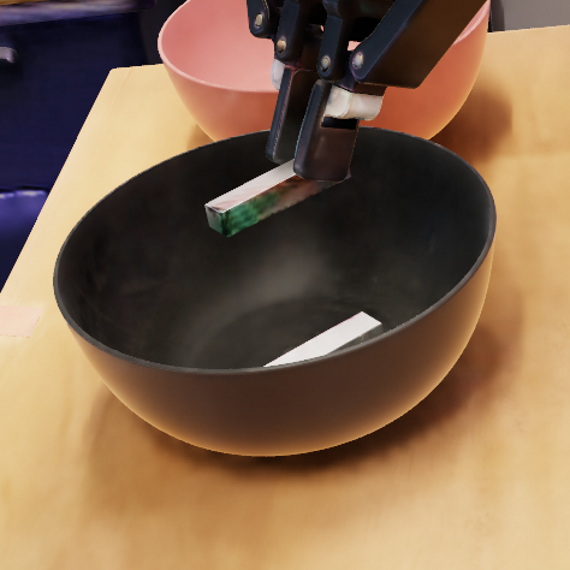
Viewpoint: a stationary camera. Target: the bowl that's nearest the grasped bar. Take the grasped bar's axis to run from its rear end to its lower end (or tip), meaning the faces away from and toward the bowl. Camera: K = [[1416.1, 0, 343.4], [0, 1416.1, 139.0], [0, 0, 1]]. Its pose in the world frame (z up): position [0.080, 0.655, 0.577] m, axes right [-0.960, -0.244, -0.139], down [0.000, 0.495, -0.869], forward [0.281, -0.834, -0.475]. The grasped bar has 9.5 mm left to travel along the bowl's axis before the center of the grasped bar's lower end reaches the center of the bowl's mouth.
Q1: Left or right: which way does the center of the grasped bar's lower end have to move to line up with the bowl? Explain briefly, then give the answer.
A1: Lower end at [281, 201], bowl at [273, 231]
Gap along the axis ≈ 9.5 mm
Pushed straight in, it lands at [285, 222]
Its miss has a component of 13.4 px right
Scale that way ≈ 2.6 px/mm
Offset = 13.4 / 2.6 = 5.2 mm
Answer: left

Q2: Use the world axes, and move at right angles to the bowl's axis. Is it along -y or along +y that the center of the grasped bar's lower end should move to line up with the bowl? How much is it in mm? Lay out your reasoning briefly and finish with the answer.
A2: Move right ≈ -5.2 mm, along [-0.93, -0.38, 0.00]
Move farther from the camera ≈ -5.0 mm, along [0.38, -0.93, 0.00]
y: -5.2 × -0.38 + -5.0 × -0.93 = 6.6 mm
Answer: +y, 6.6 mm

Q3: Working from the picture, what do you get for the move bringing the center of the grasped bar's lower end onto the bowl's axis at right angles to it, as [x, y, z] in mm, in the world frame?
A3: [2.9, 6.6, 0.0]

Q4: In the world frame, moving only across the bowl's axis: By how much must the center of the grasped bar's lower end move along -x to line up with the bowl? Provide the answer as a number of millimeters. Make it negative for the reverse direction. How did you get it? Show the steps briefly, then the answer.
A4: Move right ≈ -5.2 mm, along [-0.93, -0.38, 0.00]
Move farther from the camera ≈ -5.0 mm, along [0.38, -0.93, 0.00]
x: -5.2 × -0.93 + -5.0 × 0.38 = 2.9 mm
Answer: -2.9

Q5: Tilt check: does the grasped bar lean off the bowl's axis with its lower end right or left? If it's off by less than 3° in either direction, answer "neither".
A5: neither

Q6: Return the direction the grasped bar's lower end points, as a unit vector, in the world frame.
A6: [-0.02, 0.03, -1.00]

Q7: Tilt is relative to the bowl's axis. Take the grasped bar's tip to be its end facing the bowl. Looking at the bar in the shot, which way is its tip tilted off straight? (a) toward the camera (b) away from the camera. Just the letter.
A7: a

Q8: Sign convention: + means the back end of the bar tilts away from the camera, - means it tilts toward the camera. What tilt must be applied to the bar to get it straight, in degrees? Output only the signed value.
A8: -2

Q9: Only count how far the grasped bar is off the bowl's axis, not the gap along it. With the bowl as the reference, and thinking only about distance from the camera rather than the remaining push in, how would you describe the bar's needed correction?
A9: Closer to the camera

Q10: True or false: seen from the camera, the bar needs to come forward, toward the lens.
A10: True

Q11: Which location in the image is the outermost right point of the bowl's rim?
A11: [486, 190]

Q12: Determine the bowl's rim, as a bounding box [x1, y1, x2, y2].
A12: [58, 126, 491, 369]

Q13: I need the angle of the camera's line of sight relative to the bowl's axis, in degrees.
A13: 58°

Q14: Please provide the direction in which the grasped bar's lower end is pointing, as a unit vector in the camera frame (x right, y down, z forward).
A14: [0.15, 0.88, 0.44]
